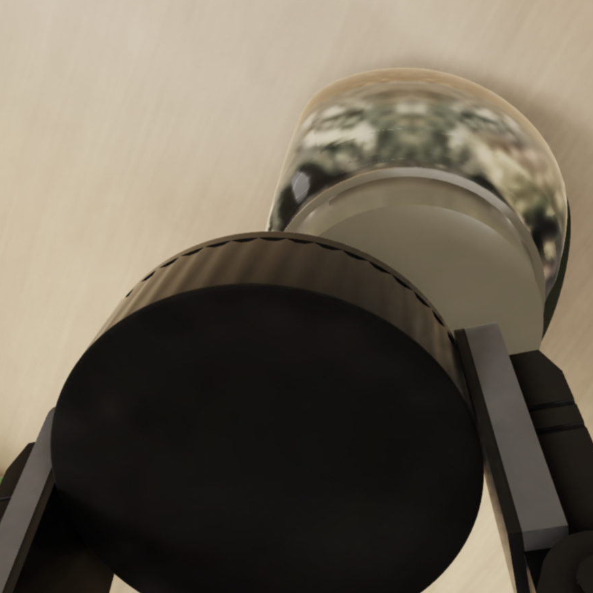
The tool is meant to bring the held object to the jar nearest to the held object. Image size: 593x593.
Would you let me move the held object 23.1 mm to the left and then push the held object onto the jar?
No. That move goes the wrong way. Shift the held object 23.1 mm to the right. Then guide it straight on.
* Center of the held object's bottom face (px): (279, 404)
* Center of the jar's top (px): (405, 333)
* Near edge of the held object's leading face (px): (275, 230)
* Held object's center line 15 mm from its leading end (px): (268, 462)
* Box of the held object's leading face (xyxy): [98, 230, 466, 544]
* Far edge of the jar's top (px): (398, 443)
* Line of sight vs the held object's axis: 35°
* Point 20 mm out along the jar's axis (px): (413, 387)
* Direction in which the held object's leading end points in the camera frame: [0.06, -0.39, 0.92]
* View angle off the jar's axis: 29°
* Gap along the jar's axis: 25.6 mm
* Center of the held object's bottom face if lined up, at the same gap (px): (415, 406)
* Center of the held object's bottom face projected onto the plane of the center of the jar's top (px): (293, 332)
